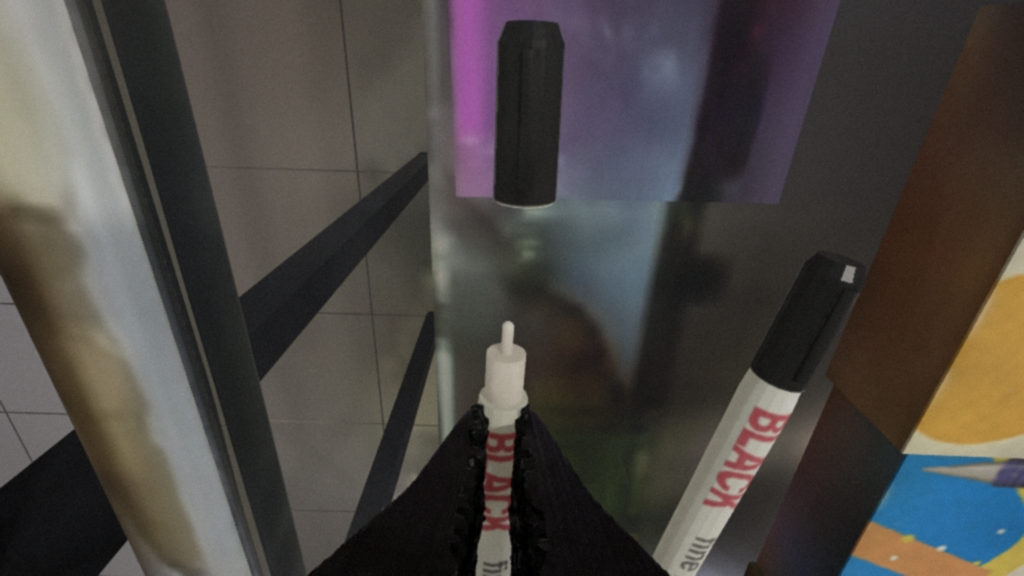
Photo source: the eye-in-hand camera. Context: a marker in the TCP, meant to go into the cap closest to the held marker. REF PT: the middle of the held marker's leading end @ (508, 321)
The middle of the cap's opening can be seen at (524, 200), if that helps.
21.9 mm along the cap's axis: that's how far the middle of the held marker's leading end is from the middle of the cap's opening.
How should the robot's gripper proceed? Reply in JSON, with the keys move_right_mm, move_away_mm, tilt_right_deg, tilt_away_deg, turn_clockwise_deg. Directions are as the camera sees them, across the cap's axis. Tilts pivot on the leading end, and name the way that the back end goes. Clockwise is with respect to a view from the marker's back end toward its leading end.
{"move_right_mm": 2.0, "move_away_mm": 1.8, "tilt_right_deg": 2, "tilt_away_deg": 2, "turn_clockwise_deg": 0}
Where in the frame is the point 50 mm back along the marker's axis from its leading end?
(495, 519)
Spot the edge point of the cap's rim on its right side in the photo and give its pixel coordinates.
(551, 201)
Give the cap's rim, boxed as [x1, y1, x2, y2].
[498, 194, 550, 207]
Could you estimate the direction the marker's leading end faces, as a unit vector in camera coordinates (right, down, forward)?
[0.06, -0.92, -0.39]
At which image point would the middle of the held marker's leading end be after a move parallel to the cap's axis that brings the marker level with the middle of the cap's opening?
(512, 203)
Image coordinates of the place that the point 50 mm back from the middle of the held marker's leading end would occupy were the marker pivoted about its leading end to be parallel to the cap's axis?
(502, 513)
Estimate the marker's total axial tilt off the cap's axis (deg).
3°
